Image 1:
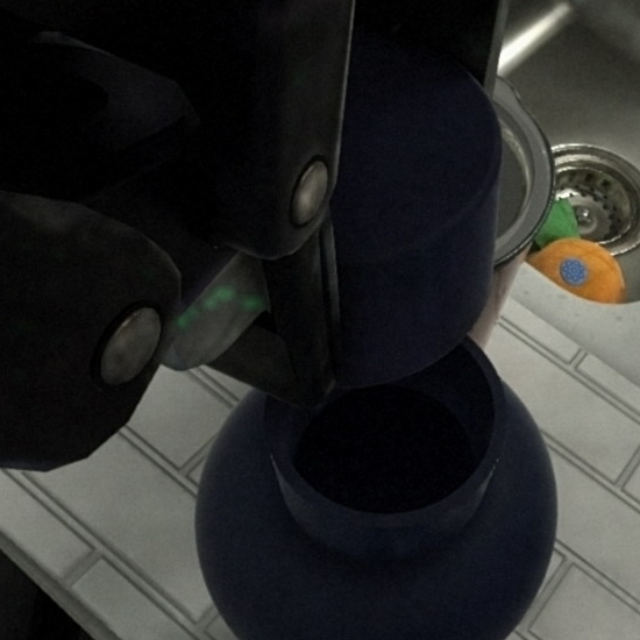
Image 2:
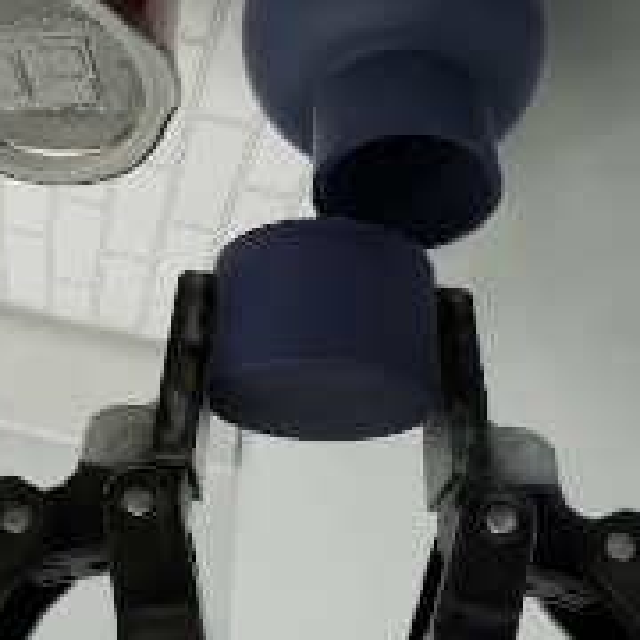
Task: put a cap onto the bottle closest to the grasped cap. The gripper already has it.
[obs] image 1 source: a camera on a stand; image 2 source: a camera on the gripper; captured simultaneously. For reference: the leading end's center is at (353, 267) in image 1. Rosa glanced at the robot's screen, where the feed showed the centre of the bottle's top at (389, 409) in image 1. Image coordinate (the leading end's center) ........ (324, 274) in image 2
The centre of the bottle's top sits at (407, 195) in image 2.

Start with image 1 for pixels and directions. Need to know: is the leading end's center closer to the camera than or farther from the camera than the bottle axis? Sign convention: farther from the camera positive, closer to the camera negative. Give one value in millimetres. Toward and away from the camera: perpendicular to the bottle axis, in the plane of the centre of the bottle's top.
19
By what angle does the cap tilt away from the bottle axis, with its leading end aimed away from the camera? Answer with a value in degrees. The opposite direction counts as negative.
-3
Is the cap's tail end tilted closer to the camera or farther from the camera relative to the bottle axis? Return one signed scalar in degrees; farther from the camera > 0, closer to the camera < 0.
3
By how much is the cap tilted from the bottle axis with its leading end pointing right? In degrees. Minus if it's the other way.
5
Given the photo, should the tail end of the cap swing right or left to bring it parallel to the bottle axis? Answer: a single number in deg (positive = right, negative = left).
5
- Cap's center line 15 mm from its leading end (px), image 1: (341, 200)
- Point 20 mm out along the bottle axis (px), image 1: (392, 346)
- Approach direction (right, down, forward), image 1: [-0.16, 0.48, 0.86]
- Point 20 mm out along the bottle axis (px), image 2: (413, 282)
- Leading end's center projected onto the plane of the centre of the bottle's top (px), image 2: (325, 234)
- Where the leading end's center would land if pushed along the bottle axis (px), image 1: (354, 301)
